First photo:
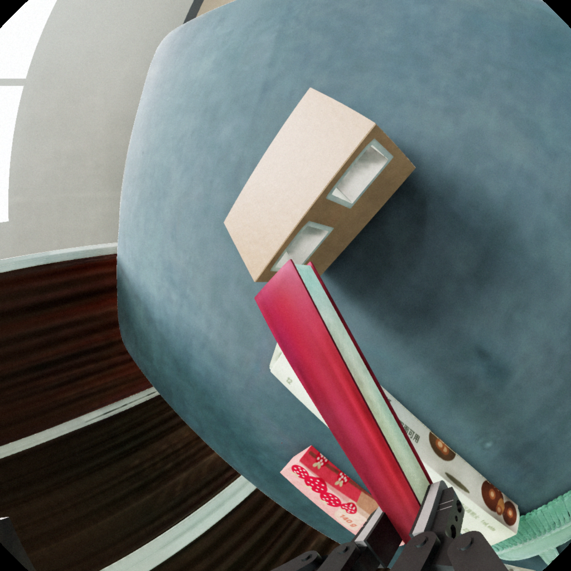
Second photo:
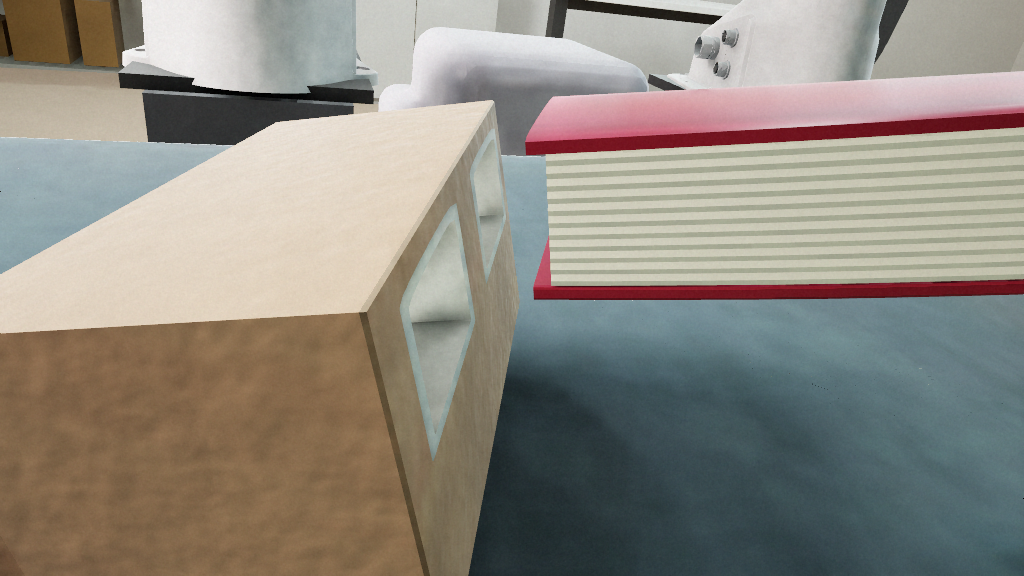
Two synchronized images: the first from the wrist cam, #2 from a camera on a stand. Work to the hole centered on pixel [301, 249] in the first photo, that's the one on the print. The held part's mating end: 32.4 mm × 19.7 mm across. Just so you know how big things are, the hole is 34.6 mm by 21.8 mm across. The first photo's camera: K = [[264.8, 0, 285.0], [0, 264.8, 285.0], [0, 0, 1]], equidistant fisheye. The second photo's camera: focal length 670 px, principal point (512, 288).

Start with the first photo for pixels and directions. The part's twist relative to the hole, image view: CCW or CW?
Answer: CW
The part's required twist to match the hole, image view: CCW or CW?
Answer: CCW
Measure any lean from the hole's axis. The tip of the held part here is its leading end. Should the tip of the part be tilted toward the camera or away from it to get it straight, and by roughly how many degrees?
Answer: Away from the camera, 3.4°
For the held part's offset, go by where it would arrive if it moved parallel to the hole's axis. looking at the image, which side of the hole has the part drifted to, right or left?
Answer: left
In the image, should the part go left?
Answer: No
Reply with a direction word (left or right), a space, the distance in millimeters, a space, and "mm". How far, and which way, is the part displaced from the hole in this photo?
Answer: left 18.9 mm
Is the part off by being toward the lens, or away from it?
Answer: Toward the lens, 14.6 mm.
